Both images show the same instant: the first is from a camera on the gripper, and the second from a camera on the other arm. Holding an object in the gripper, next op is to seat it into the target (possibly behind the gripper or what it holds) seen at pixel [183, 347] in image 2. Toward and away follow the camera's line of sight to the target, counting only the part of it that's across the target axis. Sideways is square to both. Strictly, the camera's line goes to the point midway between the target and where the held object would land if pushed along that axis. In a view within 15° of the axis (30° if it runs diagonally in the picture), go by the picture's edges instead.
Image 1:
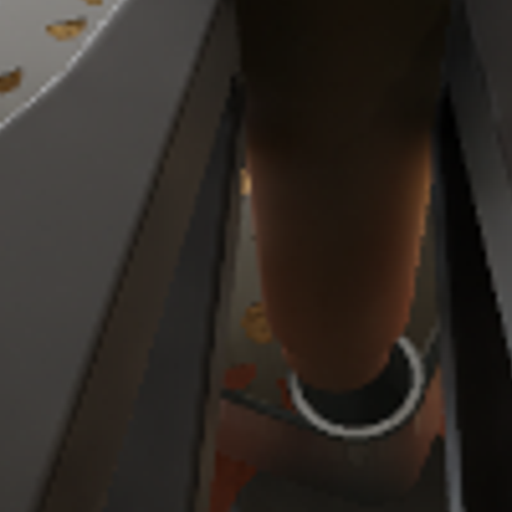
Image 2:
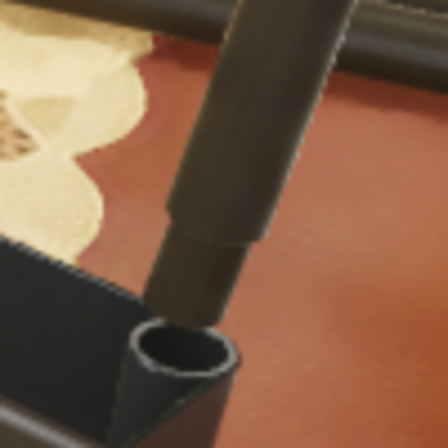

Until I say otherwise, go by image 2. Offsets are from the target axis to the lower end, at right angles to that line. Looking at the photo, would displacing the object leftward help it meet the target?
No

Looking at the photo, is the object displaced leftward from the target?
Yes

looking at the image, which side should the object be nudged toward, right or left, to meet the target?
right

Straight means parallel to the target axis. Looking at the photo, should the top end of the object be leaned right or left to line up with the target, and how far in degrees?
Left, 6°

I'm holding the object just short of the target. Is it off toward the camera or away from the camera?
It's off toward the camera.

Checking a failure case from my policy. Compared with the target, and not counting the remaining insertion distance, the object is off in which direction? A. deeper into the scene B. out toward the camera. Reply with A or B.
B

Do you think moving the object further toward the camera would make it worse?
Yes

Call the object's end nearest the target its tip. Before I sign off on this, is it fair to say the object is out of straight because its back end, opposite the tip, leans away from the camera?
Yes

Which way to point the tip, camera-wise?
Away from the camera.

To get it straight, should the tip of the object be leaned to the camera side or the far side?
Lean it 4° to the far side.
